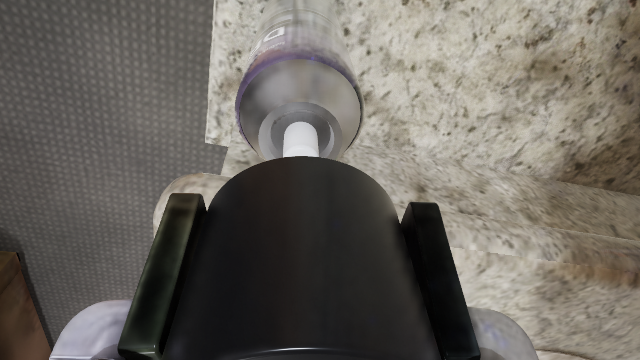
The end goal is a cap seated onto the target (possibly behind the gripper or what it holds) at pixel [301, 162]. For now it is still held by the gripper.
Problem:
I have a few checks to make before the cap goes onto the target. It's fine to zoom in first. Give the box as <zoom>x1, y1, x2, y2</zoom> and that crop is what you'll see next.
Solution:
<zoom>120, 20, 460, 360</zoom>
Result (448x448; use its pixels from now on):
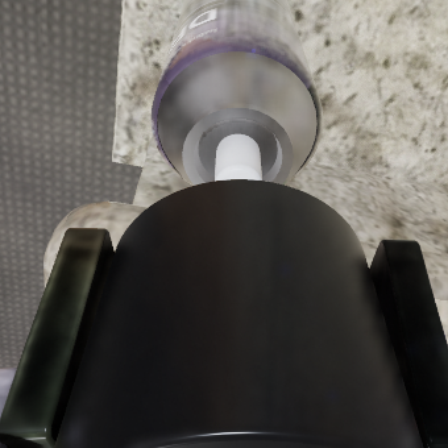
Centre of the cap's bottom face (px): (240, 284)
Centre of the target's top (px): (238, 187)
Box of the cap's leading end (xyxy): [112, 178, 365, 362]
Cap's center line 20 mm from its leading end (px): (241, 367)
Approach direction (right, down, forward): [-0.05, -0.60, 0.80]
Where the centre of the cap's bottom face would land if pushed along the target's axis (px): (239, 200)
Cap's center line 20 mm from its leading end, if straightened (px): (241, 368)
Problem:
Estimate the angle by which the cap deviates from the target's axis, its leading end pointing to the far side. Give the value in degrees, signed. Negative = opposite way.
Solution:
1
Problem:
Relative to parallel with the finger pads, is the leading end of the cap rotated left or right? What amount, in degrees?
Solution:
1 deg left
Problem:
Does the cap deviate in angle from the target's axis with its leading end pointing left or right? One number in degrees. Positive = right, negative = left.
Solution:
0
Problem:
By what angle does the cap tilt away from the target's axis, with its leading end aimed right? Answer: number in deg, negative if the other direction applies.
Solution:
0
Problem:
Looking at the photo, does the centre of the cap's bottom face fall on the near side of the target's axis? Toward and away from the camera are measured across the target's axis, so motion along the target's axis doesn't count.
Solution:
No
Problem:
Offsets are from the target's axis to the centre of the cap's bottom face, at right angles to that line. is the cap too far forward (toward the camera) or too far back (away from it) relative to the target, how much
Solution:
too far back, 4 mm
